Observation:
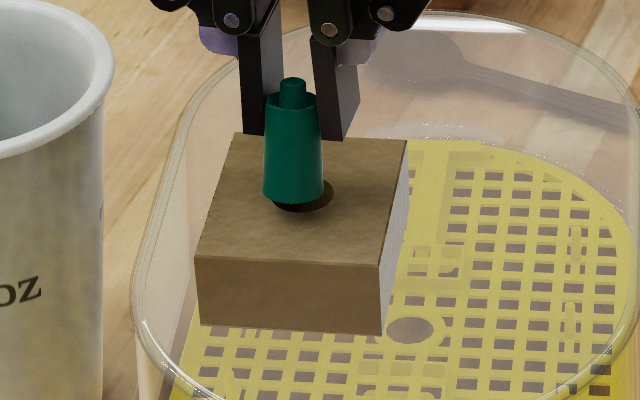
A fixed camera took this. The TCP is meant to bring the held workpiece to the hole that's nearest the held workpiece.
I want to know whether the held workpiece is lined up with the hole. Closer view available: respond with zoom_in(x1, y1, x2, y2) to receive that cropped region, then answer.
zoom_in(170, 50, 420, 300)
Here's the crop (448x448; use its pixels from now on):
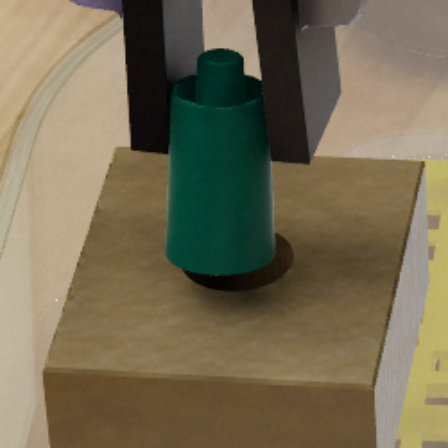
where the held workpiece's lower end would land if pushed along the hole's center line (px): (222, 285)
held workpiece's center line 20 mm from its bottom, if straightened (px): (213, 156)
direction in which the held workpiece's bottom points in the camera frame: [-0.01, 0.91, 0.42]
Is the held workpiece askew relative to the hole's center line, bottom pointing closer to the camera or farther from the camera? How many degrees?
11° closer
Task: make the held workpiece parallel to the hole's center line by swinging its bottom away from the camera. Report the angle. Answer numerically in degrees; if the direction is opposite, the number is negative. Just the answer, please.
11
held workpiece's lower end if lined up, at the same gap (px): (234, 225)
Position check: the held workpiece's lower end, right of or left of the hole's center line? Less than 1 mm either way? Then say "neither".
left
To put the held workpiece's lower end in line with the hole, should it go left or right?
right
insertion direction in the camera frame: [0.05, 0.81, 0.58]
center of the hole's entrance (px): (237, 257)
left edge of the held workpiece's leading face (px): (164, 253)
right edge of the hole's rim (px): (293, 254)
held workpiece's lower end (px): (220, 252)
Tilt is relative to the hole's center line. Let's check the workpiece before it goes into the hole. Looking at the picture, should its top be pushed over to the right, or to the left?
Left
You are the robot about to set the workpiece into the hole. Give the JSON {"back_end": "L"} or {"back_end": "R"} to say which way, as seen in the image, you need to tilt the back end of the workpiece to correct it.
{"back_end": "L"}
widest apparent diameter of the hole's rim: 114 px
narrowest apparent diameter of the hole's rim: 66 px
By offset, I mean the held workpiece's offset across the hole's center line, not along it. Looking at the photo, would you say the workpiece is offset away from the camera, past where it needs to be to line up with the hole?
No
